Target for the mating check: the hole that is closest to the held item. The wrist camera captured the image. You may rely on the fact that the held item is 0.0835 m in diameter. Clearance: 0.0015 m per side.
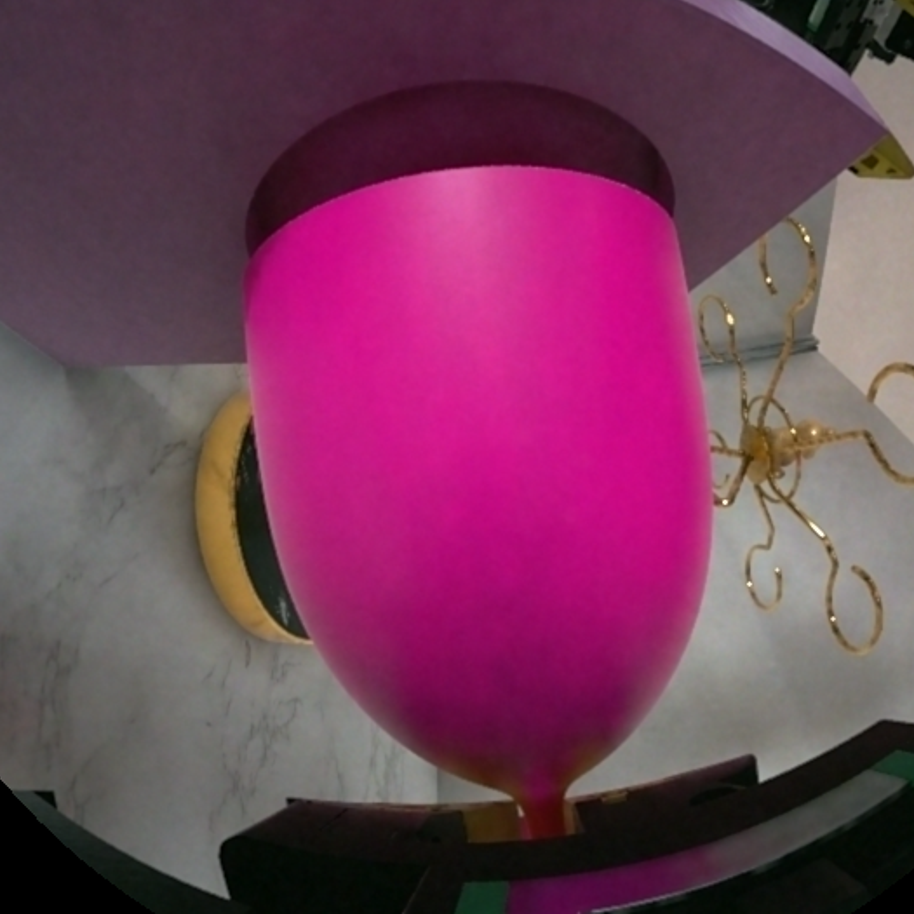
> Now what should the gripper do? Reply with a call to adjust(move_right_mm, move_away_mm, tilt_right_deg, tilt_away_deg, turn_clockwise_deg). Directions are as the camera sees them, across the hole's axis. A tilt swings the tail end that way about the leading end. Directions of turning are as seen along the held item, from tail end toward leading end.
adjust(1.0, -0.5, -1, -9, 0)
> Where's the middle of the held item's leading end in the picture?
(462, 286)
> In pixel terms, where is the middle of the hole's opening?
(464, 256)
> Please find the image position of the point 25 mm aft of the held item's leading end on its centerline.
(479, 413)
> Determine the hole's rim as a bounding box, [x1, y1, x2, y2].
[245, 80, 673, 338]
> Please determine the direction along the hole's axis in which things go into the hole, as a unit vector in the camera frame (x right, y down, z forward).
[-0.13, -0.94, 0.32]
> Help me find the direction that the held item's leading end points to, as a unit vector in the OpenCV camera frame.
[-0.14, -0.98, 0.17]
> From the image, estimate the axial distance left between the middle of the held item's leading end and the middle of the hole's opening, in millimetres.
7 mm
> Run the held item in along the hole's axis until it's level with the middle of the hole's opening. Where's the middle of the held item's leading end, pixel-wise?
(459, 258)
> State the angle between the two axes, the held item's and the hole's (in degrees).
9°
